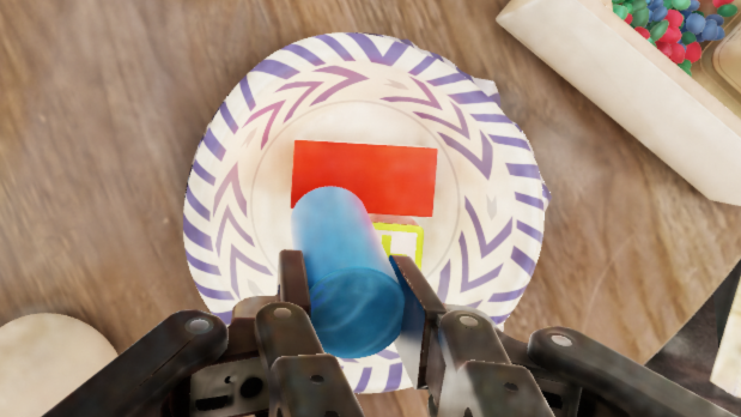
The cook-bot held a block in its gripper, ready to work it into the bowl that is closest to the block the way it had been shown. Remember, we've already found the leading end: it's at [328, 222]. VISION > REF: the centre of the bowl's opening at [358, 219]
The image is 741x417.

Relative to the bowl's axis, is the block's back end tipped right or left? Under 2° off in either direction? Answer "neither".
right
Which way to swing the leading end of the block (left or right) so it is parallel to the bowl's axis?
right
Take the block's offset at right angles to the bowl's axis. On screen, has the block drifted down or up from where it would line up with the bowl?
Up
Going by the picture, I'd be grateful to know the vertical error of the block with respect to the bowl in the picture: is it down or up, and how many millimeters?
Up, 2.6 mm
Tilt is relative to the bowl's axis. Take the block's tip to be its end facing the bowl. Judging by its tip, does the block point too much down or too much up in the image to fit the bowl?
up
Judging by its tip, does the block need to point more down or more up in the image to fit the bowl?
down
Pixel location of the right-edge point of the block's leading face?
[367, 221]
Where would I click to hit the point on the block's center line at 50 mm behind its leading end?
[348, 294]
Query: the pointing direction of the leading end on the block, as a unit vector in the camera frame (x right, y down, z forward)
[-0.01, -0.31, 0.95]
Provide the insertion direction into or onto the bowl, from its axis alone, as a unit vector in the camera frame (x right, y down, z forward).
[0.05, -0.08, 1.00]
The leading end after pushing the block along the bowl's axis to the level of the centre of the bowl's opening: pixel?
[326, 213]
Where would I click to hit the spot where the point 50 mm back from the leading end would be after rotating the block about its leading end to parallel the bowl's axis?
[339, 255]
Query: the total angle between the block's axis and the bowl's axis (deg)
14.4°
